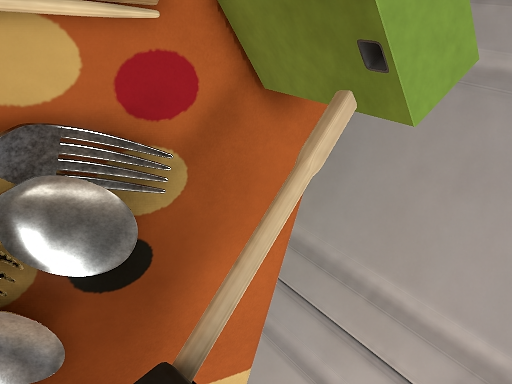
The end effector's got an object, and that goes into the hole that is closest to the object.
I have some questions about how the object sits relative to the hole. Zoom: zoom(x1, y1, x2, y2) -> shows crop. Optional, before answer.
zoom(260, 20, 430, 190)
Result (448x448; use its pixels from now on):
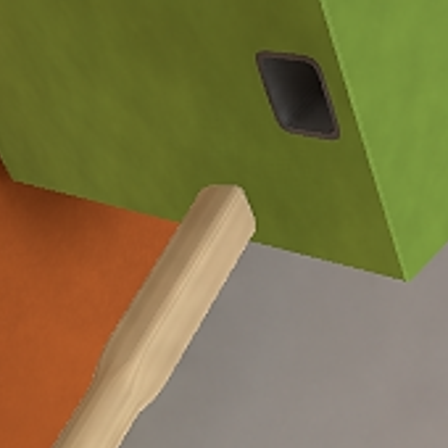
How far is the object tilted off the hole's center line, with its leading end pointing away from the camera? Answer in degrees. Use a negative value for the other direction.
11
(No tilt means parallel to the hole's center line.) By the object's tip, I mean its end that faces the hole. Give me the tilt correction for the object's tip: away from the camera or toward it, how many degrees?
Toward the camera, 11°
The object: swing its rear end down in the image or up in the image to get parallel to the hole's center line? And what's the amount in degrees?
Up, 11 degrees
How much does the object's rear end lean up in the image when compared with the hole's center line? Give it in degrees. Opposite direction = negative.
-11
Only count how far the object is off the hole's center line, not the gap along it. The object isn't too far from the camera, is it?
Yes, it is.
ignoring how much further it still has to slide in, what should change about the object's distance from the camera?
make it closer
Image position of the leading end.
(232, 203)
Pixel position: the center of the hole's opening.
(297, 95)
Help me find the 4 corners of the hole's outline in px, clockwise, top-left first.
(257, 56), (314, 61), (337, 135), (282, 127)
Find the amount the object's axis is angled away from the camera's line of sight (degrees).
50 degrees
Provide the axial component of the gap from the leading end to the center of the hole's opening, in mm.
13.5 mm
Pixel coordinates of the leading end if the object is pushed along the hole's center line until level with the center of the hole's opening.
(304, 132)
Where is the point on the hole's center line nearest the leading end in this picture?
(223, 167)
